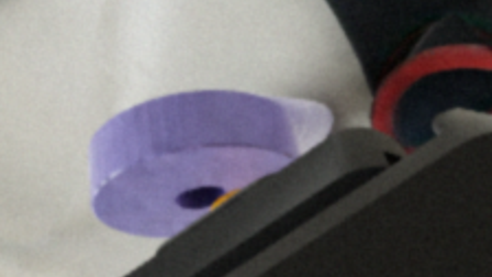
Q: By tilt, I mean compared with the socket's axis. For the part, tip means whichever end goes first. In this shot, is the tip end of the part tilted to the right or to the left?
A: It's tilted to the left.
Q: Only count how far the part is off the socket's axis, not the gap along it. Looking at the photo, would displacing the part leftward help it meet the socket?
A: Yes
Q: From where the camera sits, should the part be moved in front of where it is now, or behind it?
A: behind
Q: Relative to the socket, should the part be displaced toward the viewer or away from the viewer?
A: Away from the viewer
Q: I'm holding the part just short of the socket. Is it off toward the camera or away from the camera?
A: It's off toward the camera.
